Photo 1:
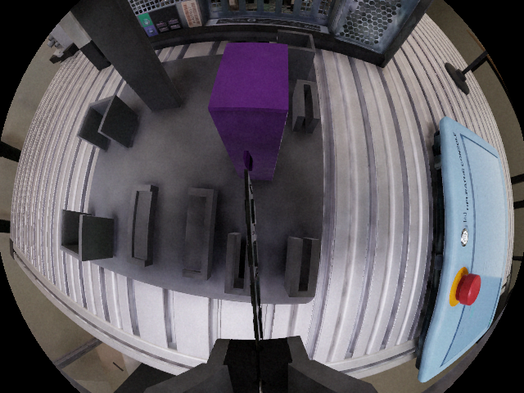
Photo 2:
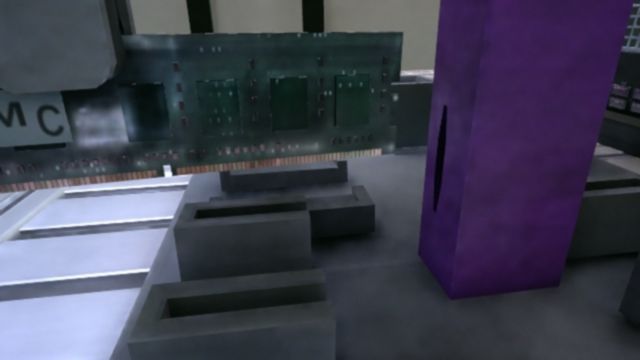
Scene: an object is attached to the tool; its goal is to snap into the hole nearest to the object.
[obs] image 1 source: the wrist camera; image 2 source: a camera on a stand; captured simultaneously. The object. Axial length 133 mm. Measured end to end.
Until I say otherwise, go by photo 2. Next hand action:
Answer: Swing the object's back end 8 degrees farther from the camera, pivoting on its leading end. Shift the object 17 mm down in the image and 8 mm farther from the camera. Then guide it straight in.
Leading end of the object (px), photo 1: [249, 180]
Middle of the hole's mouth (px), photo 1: [248, 162]
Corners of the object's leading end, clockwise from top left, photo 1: [244, 169], [247, 168], [252, 188], [249, 188]
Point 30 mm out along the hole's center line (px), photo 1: [243, 223]
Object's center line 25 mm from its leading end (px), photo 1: [253, 247]
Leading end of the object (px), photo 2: [397, 95]
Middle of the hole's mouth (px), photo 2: [439, 161]
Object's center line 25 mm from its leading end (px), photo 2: [297, 101]
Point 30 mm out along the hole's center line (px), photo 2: [331, 169]
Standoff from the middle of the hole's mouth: 14 mm
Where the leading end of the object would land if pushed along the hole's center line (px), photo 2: [451, 93]
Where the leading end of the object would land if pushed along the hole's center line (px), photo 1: [251, 147]
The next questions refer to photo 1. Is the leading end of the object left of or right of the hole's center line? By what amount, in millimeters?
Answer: 1 mm right
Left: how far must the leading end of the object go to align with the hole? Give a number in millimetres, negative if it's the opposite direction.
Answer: 1
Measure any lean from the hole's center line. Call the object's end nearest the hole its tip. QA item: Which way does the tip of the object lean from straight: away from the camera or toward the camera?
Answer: The tip leans 2° away from the camera.
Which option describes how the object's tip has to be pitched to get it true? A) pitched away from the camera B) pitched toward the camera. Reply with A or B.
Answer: B
